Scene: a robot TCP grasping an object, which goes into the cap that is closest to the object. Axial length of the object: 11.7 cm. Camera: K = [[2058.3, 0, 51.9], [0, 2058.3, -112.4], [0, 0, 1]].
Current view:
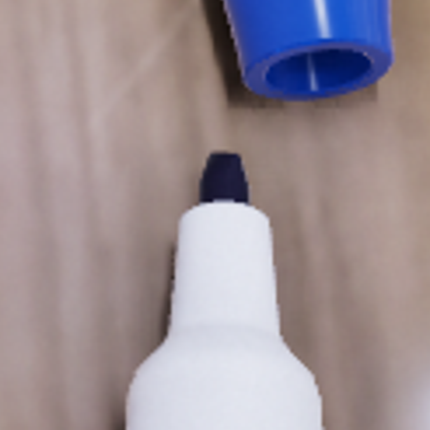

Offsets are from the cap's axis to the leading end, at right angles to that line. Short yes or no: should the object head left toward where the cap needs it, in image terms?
No
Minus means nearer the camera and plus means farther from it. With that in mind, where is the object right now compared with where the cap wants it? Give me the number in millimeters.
+3.3 mm
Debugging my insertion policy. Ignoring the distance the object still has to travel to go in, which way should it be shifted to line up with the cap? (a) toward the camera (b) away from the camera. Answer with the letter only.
a
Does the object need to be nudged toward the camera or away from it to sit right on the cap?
Toward it
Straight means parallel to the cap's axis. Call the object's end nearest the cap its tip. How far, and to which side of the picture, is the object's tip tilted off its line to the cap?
6° to the right
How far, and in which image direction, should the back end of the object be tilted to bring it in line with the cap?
6° to the right
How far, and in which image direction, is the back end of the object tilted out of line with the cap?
6° to the left
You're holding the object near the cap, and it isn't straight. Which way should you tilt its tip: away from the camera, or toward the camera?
toward
